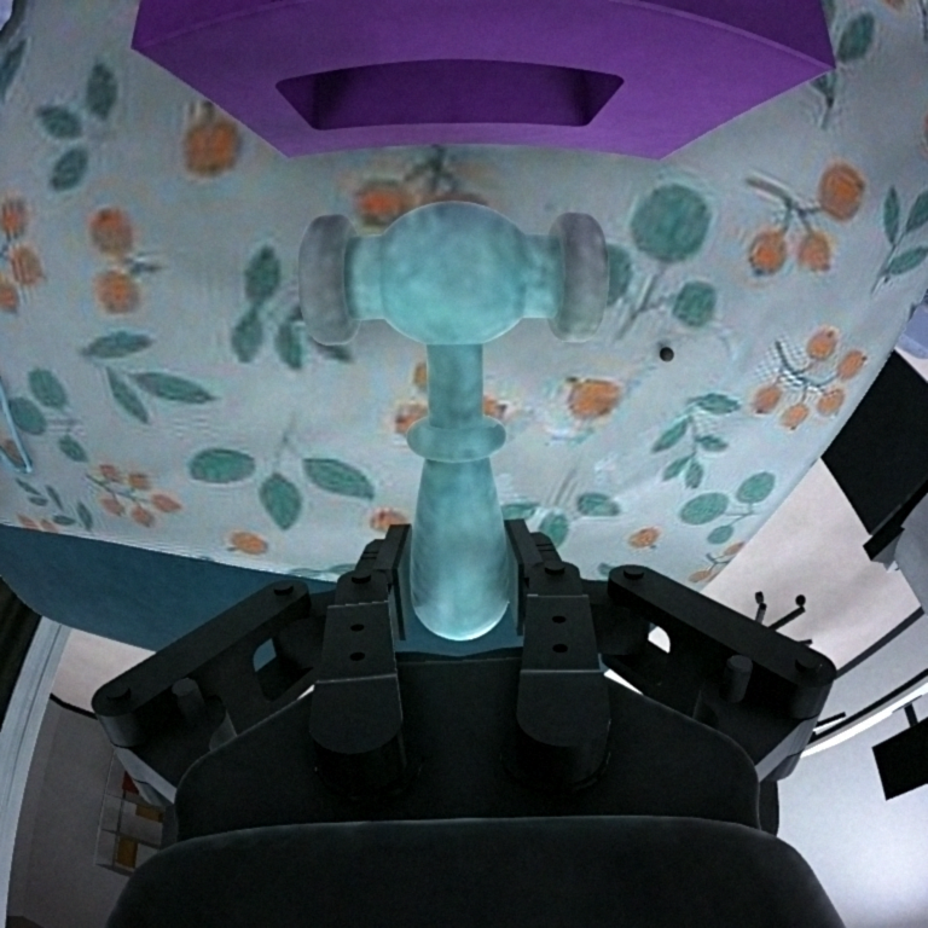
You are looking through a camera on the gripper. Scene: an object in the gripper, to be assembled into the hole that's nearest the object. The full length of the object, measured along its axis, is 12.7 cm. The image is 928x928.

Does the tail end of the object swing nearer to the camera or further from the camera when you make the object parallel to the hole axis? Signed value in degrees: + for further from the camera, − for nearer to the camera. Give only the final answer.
0

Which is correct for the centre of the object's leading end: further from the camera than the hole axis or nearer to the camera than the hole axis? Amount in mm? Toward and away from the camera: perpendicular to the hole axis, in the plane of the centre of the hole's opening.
further, 13.0 mm

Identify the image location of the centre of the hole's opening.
[449, 95]

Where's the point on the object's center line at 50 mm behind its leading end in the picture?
[454, 394]

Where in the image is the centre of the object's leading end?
[452, 202]

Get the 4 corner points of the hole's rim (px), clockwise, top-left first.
[267, 79], [631, 74], [584, 129], [316, 133]

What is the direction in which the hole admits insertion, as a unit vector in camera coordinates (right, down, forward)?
[-0.01, -0.94, -0.34]

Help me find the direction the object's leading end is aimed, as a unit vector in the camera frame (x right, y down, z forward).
[-0.01, -0.94, -0.34]

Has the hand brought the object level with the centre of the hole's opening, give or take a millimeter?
no

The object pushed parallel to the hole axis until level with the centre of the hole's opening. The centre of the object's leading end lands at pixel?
[451, 115]
